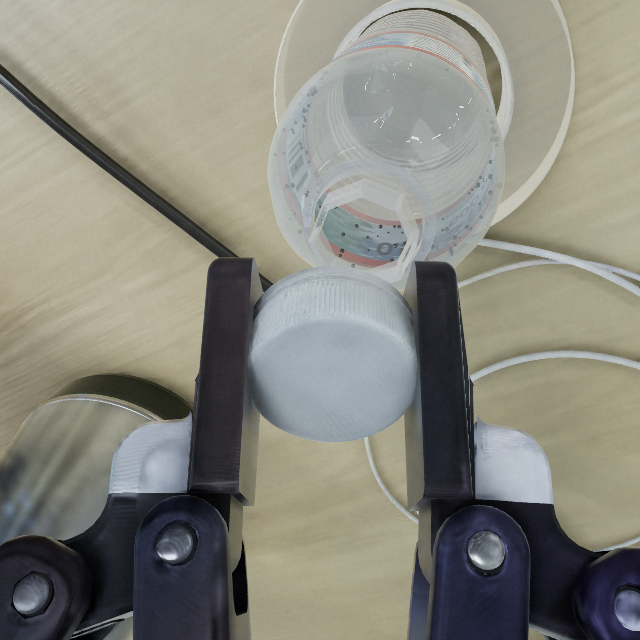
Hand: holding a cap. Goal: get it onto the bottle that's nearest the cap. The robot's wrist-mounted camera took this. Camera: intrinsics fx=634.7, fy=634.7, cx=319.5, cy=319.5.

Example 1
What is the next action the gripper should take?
Tilt the cap's rear end 11 deg to the left and 4 deg nearer to the camera, pivoting on its leading end. Move the cap 2.4 mm nearer to the camera. Then push it straight on.
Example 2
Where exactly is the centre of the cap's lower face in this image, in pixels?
(331, 336)
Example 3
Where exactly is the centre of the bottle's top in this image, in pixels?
(361, 243)
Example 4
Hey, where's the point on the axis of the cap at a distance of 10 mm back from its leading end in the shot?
(331, 376)
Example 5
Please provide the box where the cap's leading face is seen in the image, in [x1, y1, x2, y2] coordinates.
[248, 264, 416, 397]
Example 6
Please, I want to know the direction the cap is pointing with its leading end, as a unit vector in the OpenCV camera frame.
[0.02, -0.61, 0.80]
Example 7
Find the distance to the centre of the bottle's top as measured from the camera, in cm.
13.7 cm
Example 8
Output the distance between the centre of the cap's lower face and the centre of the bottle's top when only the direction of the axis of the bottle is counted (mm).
34.6
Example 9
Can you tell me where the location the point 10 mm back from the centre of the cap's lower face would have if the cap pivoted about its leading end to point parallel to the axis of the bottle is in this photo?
(321, 369)
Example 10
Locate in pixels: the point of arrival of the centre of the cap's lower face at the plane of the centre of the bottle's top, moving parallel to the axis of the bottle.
(359, 253)
